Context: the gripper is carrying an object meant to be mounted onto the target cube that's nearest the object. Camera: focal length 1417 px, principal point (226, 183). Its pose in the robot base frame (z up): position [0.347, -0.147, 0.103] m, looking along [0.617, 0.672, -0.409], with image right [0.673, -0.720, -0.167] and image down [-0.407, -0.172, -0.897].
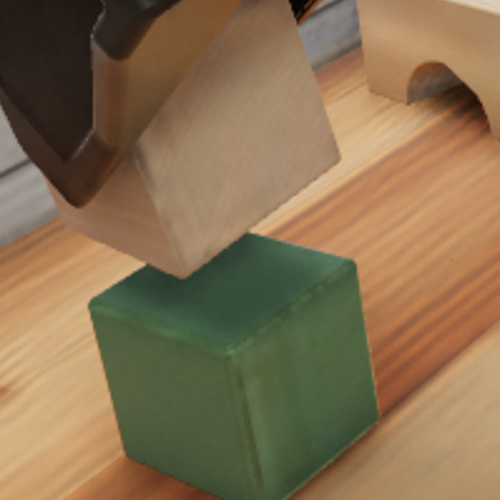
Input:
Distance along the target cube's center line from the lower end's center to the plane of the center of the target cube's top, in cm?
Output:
1.31 cm
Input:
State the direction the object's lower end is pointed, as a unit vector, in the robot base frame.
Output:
[0.16, -0.03, -0.99]
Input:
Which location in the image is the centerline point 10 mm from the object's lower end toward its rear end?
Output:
(179, 137)
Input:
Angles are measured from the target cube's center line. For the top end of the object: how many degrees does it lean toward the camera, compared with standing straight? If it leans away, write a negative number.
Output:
+5°
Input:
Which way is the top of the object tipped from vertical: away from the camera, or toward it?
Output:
toward
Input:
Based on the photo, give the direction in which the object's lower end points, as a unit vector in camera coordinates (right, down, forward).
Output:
[0.30, 0.82, 0.48]
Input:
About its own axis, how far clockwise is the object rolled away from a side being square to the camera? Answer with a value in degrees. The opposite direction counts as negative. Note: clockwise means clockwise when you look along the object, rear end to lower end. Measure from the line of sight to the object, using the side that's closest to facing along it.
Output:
-29
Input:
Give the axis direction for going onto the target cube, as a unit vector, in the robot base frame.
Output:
[0.00, 0.00, -1.00]
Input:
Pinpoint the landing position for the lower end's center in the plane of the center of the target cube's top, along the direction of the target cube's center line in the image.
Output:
(217, 278)
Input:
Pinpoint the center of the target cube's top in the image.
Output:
(220, 278)
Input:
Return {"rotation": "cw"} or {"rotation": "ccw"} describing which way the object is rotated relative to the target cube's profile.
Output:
{"rotation": "cw"}
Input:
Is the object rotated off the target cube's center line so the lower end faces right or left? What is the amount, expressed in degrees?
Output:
Right, 8°
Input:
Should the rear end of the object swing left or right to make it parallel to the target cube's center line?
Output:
Right
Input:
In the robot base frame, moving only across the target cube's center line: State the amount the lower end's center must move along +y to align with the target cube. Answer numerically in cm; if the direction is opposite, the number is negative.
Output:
-0.04
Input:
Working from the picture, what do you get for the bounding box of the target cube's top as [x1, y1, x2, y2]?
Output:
[81, 217, 361, 351]
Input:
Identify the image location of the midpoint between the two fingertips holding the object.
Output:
(129, 114)
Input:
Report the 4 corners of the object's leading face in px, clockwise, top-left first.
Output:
(65, 229), (214, 125), (345, 164), (186, 283)
